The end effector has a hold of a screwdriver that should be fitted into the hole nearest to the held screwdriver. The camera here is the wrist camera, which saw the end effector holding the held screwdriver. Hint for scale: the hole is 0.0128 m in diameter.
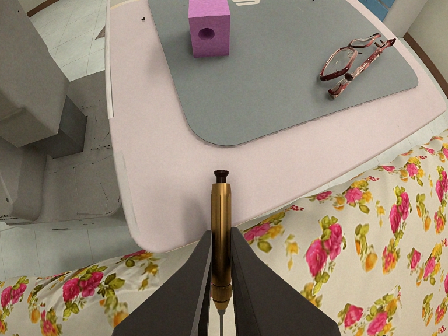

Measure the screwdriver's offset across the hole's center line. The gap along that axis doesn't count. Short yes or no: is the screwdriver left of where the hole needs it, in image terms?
No

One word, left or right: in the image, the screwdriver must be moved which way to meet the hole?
left

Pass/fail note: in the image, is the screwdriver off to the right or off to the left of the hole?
Off to the right

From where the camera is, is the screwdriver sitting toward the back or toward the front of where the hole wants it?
back

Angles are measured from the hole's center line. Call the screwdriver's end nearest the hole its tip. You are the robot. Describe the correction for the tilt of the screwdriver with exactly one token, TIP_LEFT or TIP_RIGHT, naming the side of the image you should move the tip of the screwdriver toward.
TIP_LEFT

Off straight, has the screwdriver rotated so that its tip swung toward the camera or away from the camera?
Toward the camera

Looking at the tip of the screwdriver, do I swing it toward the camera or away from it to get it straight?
Away

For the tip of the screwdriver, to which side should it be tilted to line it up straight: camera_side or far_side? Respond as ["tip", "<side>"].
["tip", "far_side"]
